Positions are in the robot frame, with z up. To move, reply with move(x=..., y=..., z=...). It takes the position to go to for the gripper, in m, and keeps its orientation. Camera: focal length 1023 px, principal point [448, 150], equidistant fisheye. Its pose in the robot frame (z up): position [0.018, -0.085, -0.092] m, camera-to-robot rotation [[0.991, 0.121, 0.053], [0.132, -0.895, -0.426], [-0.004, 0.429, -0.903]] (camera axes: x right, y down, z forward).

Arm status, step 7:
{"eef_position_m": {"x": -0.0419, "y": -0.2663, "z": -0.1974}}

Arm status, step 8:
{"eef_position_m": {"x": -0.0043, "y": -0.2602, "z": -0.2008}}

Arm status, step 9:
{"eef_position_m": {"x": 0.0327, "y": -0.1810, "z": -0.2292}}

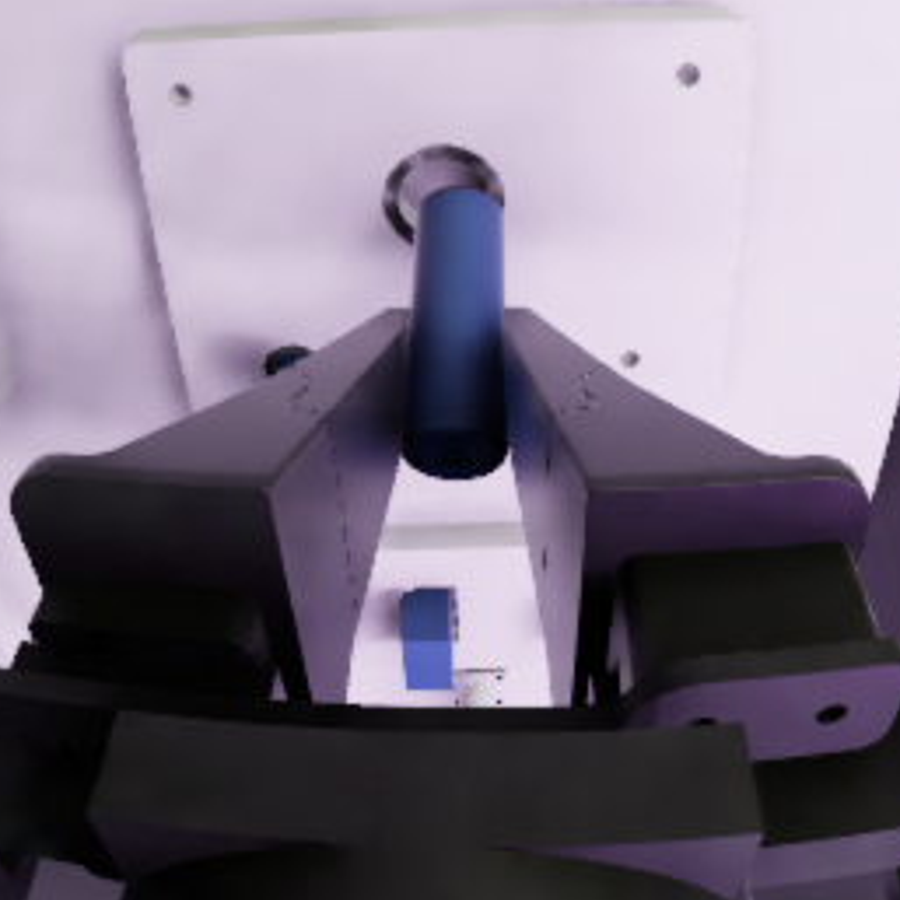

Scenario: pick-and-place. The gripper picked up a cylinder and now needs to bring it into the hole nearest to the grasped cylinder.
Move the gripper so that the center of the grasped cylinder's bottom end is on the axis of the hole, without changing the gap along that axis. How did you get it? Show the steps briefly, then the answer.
Now at {"x": 0.0327, "y": -0.1810, "z": -0.2292}
Move by {"x": -0.0030, "y": -0.0007, "z": 0.0000}
x: 0.0327 - 0.0030 = 0.0297
y: -0.1810 - 0.0007 = -0.1817
z: -0.2292 + 0.0000 = -0.2292
=> move(x=0.0297, y=-0.1817, z=-0.2292)
